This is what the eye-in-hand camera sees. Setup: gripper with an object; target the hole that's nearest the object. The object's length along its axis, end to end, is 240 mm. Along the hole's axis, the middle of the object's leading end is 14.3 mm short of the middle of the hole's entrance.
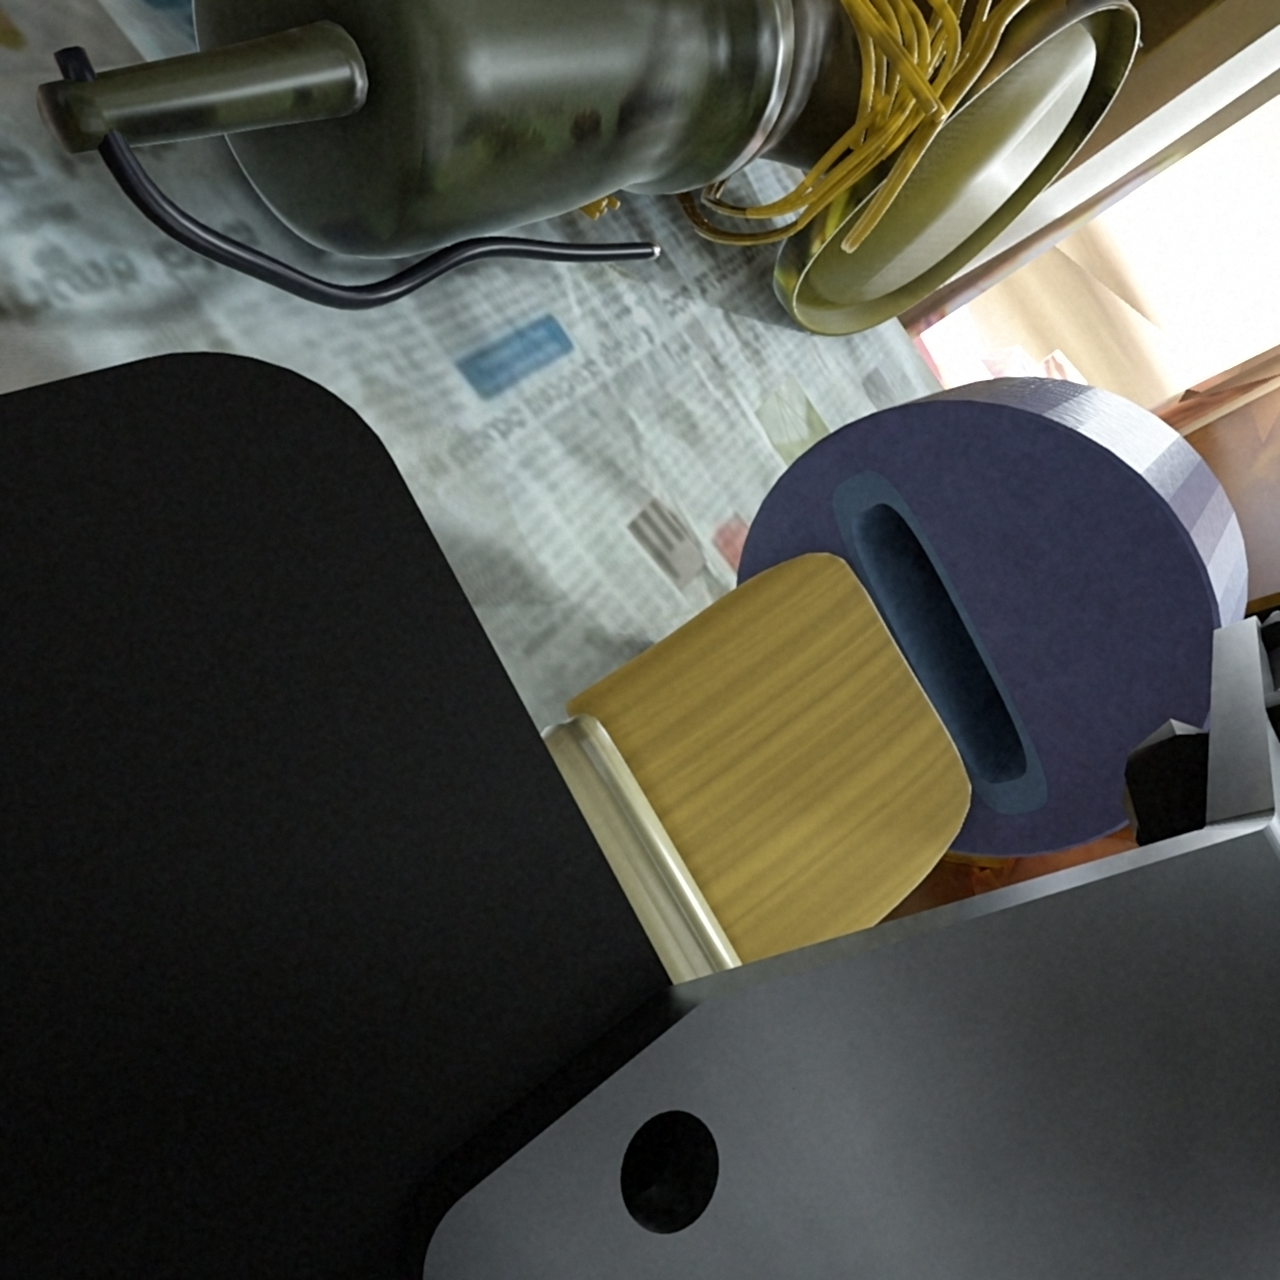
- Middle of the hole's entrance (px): [937, 645]
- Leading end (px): [909, 670]
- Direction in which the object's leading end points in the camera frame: [0.77, -0.46, 0.43]
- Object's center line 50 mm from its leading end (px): [709, 819]
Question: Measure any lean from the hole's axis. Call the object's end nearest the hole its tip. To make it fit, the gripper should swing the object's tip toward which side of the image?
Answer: Left
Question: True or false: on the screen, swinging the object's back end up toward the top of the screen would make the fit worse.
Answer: False
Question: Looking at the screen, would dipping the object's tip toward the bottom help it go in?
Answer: Yes
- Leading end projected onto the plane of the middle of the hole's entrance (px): [936, 645]
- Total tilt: 21 degrees
